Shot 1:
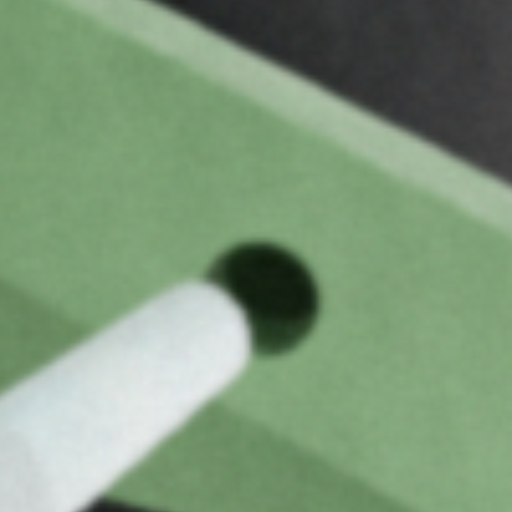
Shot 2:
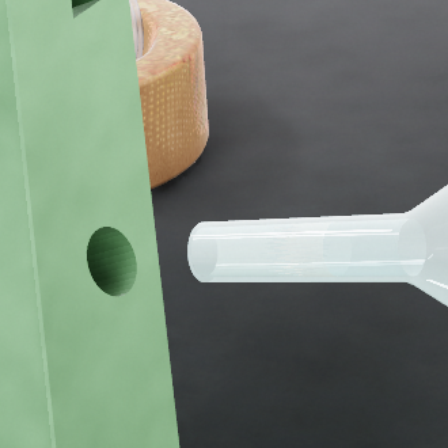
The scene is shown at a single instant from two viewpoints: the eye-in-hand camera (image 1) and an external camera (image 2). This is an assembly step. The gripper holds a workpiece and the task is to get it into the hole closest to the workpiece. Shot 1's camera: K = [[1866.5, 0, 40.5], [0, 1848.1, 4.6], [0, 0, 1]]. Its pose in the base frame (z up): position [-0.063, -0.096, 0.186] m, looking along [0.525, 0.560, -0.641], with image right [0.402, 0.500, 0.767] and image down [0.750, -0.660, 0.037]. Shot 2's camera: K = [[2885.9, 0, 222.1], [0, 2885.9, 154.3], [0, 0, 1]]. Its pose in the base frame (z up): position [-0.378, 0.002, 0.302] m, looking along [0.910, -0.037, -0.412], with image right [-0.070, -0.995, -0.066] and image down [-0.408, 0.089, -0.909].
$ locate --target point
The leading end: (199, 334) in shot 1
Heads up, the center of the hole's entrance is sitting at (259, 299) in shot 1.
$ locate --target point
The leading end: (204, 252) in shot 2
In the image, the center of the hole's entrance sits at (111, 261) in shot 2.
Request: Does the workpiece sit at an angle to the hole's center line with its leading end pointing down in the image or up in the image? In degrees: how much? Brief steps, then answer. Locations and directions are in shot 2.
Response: Leading end at (204, 252)
30 mm back along its center line: (358, 248)
If it were straight, that would be at (340, 215)
The difference has a component of 37.0 px down in the image
At about 6.17 px/mm, that's 37.0 / 6.17 = 6.0 mm
Its tail end leans asin(6.0 / 30) = 12° that way, so its leading end points up in the image
Final answer: up, 12°
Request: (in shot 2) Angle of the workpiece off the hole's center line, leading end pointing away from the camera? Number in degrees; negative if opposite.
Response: -6
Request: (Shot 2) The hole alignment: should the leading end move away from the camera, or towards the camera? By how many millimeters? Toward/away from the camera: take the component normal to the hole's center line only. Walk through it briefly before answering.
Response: Shot 2: leading end at (204, 252), hole at (111, 261)
Shot 1: leading end at (199, 334), hole at (259, 299)
Let g be the gap along the axis, d the offset away from shot 2's camera, and s the offset downward in shot 2
s ≈ 2.6 mm
In shot 2 it looks 15.4 mm out along the axis: 0.74 g + 0.68 d = 15.4
In shot 1 it looks 5.8 mm out along the axis: 0.28 g + 0.91 d + 0.29 s = 5.8
Solving: g = 21.9 mm, d = -1.2 mm
Final answer: away, 1.2 mm
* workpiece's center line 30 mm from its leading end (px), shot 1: (50, 444)
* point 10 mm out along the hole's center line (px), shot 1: (244, 323)
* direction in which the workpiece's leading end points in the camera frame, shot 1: [0.47, -0.14, 0.87]
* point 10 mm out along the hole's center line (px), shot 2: (153, 250)
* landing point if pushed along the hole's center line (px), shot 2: (110, 277)
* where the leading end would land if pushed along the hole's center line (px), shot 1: (238, 280)
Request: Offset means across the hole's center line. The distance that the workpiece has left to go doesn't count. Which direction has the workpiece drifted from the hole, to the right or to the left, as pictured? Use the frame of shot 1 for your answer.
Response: It has drifted to the left.
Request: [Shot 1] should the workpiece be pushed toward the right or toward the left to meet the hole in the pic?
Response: toward the right
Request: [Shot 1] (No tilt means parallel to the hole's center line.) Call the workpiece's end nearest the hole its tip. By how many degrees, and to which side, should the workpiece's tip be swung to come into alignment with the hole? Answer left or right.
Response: 13 degrees, left
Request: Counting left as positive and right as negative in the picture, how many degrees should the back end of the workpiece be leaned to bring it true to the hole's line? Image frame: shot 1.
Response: -13°
